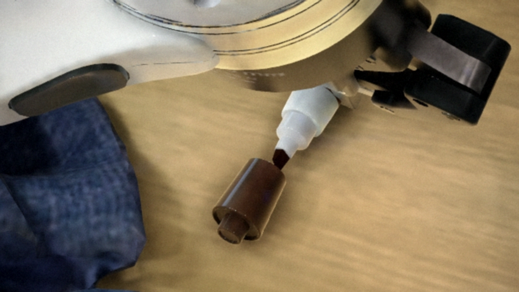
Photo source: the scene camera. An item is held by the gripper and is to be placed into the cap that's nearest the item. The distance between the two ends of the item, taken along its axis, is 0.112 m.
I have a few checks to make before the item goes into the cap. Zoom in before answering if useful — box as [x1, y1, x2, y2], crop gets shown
[220, 80, 340, 200]
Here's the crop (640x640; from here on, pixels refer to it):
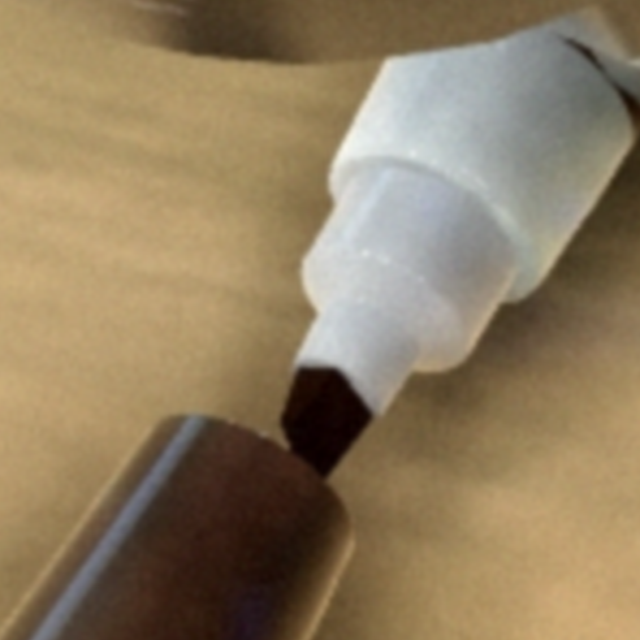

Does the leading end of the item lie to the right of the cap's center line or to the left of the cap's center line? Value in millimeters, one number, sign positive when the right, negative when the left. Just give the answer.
2.0

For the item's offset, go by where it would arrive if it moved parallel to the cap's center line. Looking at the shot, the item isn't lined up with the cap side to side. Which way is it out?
Right

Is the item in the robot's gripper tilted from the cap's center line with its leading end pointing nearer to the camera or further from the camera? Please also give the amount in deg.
nearer, 0.2°

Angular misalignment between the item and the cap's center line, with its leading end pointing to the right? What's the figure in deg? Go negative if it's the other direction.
-0.1

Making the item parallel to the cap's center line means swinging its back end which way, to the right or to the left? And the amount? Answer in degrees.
left, 0.1°

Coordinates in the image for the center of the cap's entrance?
(250, 487)

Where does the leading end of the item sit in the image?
(295, 472)

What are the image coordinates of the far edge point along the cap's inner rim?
(226, 529)

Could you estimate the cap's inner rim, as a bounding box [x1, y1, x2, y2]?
[155, 419, 347, 555]

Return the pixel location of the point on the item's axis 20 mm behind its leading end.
(433, 239)

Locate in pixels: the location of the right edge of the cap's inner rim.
(344, 542)

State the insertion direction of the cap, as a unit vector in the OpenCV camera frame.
[-0.46, 0.76, -0.46]

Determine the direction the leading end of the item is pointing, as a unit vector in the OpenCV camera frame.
[-0.46, 0.76, -0.46]

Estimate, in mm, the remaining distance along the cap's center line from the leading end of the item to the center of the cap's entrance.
2.8 mm

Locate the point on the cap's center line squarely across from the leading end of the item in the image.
(270, 454)

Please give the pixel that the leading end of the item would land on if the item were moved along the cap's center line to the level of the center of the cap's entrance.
(275, 505)
